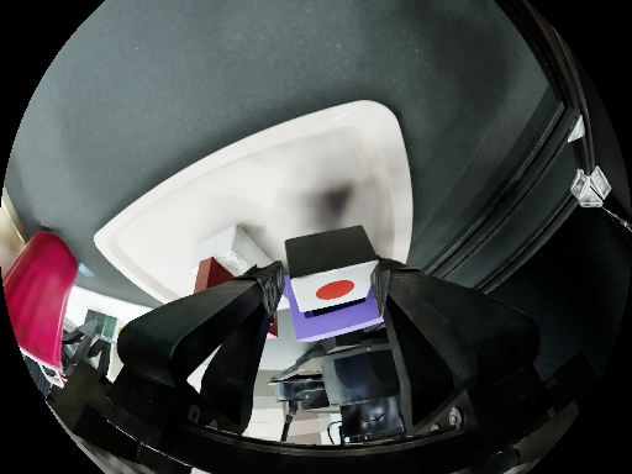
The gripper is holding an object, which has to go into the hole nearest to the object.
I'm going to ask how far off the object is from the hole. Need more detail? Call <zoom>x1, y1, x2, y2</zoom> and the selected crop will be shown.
<zoom>270, 220, 400, 350</zoom>
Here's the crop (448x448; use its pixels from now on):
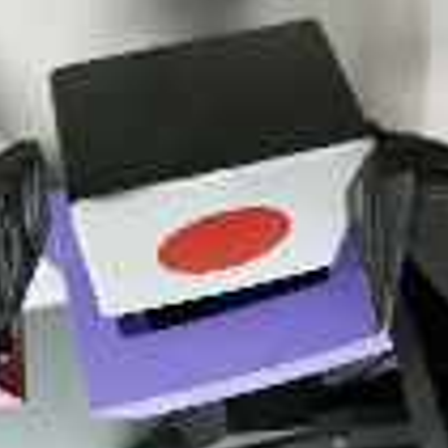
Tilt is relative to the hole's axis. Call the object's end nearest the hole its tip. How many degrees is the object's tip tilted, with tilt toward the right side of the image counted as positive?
-11°
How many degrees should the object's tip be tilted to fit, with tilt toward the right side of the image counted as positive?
11°
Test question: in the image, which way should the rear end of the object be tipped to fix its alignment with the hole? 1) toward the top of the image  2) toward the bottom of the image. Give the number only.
2
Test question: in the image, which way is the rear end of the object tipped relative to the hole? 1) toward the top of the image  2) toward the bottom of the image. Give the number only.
1
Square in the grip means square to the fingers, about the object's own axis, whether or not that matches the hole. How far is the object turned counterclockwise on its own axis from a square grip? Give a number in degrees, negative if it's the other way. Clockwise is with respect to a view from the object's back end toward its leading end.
13
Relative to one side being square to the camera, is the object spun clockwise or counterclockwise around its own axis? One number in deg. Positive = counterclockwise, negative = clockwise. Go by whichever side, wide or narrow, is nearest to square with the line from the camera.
12
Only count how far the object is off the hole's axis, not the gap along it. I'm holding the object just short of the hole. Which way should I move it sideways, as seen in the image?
Left.
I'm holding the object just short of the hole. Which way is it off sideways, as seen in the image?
Right.
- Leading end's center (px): (206, 238)
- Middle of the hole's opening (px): (209, 254)
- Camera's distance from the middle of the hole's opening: 13.4 cm
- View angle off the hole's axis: 17°
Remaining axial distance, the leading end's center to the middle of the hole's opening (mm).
Can't tell exactly at this size: roughly 4 to 19 mm. A closer look would settle it.
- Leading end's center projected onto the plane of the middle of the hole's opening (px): (220, 254)
